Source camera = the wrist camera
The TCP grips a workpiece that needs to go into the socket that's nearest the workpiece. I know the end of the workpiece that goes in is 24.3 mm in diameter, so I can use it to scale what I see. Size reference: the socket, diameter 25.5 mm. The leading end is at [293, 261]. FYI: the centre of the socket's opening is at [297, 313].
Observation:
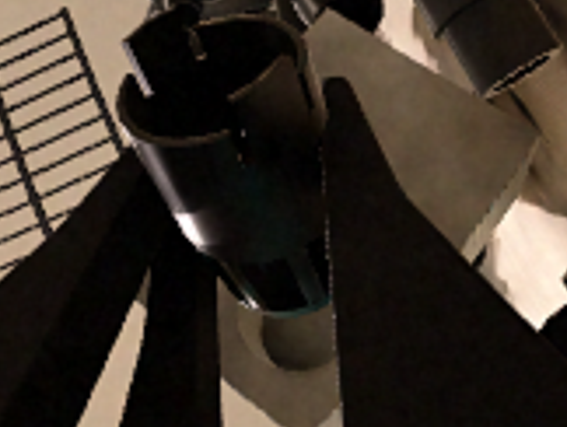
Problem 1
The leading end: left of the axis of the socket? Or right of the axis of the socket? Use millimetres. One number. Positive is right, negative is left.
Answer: 6
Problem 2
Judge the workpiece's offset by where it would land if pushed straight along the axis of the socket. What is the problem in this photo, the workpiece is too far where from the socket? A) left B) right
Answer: B
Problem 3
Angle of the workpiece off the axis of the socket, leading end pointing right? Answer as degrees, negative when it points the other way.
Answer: 8
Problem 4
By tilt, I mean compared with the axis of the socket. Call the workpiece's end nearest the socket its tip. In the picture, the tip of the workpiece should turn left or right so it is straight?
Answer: left
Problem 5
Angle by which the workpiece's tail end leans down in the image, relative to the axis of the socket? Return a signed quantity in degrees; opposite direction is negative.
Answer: -21
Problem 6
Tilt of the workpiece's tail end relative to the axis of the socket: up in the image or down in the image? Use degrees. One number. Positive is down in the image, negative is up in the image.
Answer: -21
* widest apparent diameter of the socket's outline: 121 px
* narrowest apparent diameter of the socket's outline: 114 px
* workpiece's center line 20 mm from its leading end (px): [254, 176]
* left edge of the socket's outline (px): [237, 312]
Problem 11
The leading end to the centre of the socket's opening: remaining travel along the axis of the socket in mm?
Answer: Can't tell exactly when looking along the axis: about 40 to 56 mm. A side view would help.
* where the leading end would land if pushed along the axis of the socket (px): [324, 308]
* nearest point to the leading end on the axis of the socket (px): [256, 267]
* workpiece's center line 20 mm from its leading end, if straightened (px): [270, 224]
